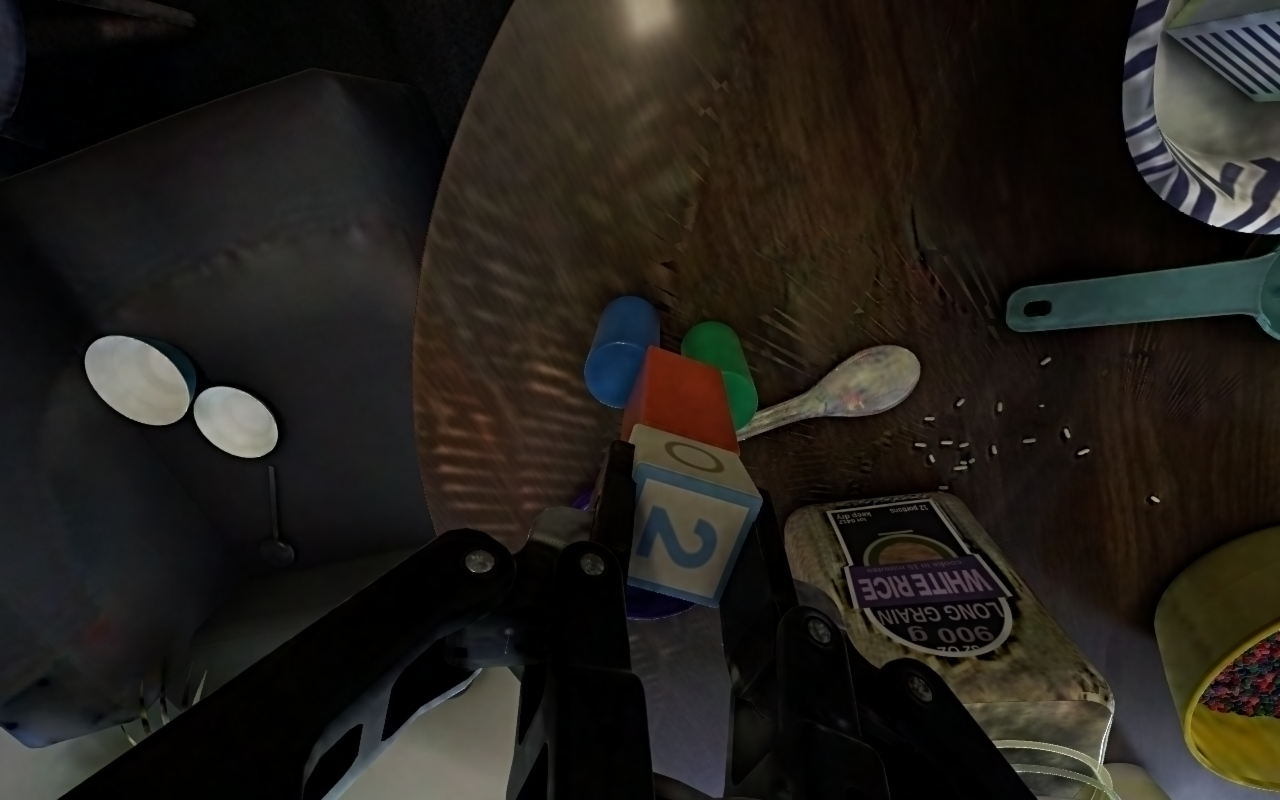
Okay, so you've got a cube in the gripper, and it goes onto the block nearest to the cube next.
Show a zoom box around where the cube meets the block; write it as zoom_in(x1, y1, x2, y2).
zoom_in(540, 370, 780, 610)
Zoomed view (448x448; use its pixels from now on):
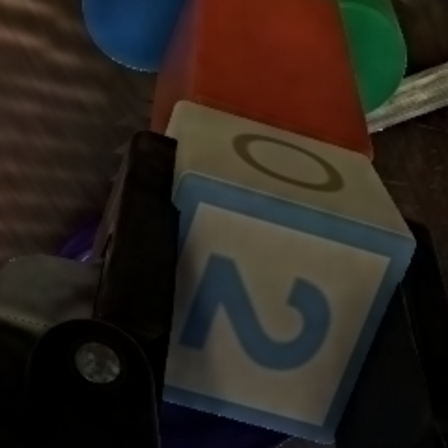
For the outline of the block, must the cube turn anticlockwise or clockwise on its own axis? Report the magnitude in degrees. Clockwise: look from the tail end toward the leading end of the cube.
clockwise, 1 degree
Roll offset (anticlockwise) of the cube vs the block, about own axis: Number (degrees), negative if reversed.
1
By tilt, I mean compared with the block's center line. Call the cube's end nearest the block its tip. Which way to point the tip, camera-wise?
Toward the camera.
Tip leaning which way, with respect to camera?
Away from the camera.
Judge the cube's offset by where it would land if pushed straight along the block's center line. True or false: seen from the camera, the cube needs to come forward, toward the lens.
False
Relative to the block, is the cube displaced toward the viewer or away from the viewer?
Toward the viewer
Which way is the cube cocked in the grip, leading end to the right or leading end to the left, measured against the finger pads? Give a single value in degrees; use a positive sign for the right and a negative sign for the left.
0
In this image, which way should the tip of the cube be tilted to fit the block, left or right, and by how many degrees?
Right, 5 degrees
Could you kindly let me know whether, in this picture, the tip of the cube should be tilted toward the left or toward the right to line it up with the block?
The tip should be tilted toward the right.
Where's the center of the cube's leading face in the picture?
(241, 215)
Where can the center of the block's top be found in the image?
(251, 201)
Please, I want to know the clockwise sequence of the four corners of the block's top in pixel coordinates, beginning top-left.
(194, 94), (378, 155), (302, 297), (132, 244)
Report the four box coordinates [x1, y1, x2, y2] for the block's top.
[132, 94, 378, 297]
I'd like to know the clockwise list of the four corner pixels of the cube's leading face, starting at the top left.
(177, 95), (370, 154), (301, 328), (115, 275)
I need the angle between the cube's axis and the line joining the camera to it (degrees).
24 degrees
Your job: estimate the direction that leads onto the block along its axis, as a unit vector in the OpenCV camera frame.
[0.04, -0.46, 0.89]
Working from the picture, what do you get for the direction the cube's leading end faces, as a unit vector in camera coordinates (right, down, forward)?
[-0.03, -0.26, 0.97]
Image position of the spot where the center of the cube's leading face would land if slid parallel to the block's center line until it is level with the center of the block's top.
(241, 197)
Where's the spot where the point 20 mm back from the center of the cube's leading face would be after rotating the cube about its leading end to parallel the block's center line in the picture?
(242, 304)
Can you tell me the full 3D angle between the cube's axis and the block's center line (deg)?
13 degrees
